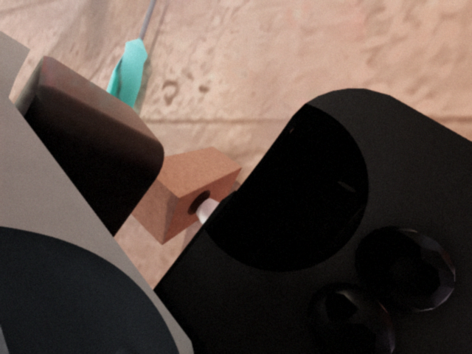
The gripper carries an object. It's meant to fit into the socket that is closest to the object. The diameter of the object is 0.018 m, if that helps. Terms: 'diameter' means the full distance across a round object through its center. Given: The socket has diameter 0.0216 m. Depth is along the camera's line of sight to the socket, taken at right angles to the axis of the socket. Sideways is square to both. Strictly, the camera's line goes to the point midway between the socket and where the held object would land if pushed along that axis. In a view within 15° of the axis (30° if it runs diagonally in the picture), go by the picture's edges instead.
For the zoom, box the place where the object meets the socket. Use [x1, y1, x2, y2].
[160, 170, 260, 270]
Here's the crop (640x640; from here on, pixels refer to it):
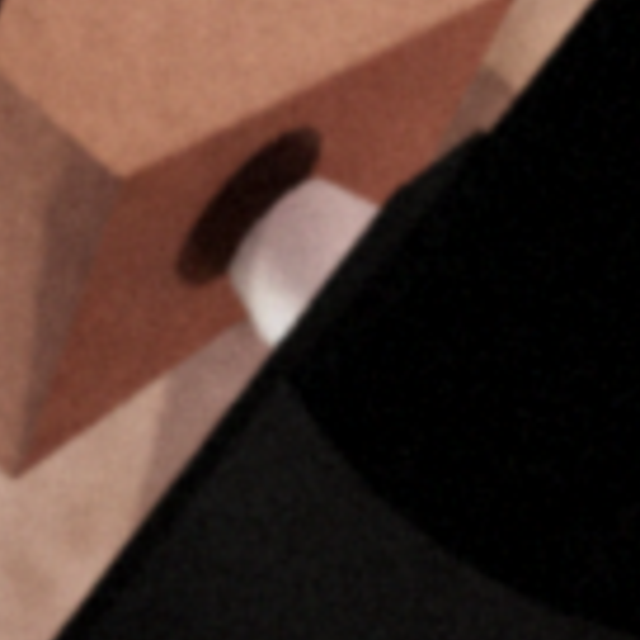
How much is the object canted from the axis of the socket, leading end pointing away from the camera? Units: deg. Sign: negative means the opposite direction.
0
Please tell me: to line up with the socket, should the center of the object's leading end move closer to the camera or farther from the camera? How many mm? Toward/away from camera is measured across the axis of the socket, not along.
0 mm
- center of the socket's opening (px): x=252, y=207
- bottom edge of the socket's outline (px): x=182, y=288
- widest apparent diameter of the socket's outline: 205 px
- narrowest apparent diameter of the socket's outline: 67 px
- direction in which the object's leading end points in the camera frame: [-0.75, -0.60, 0.28]
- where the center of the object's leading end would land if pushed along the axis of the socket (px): x=251, y=206
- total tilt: 2 deg
